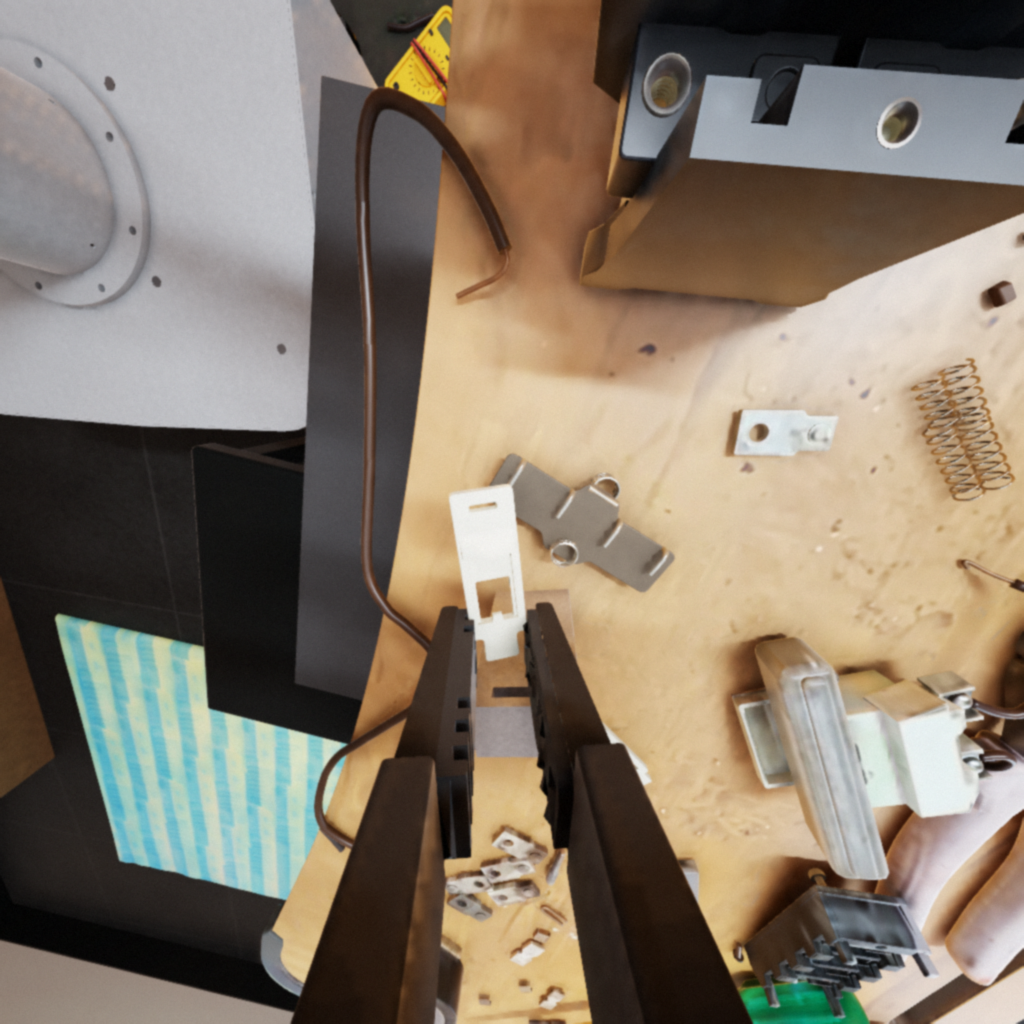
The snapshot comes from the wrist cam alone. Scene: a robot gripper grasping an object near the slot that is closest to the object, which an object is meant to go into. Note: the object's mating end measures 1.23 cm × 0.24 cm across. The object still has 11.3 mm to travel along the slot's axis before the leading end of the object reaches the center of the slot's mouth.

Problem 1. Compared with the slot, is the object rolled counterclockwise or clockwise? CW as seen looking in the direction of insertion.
counterclockwise
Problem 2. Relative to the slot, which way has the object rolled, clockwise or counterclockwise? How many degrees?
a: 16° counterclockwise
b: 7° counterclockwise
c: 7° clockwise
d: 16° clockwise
a
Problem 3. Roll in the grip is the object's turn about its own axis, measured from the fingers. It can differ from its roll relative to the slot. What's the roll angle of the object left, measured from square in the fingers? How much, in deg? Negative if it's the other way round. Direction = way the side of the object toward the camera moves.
-7
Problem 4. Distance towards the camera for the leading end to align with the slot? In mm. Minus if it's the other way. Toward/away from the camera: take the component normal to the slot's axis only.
-0.2
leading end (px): (502,655)
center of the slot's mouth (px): (519,691)
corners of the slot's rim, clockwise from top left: (493,687), (546,686), (546,696), (491,697)
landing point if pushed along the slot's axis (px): (507,694)
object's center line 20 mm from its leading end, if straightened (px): (491,576)
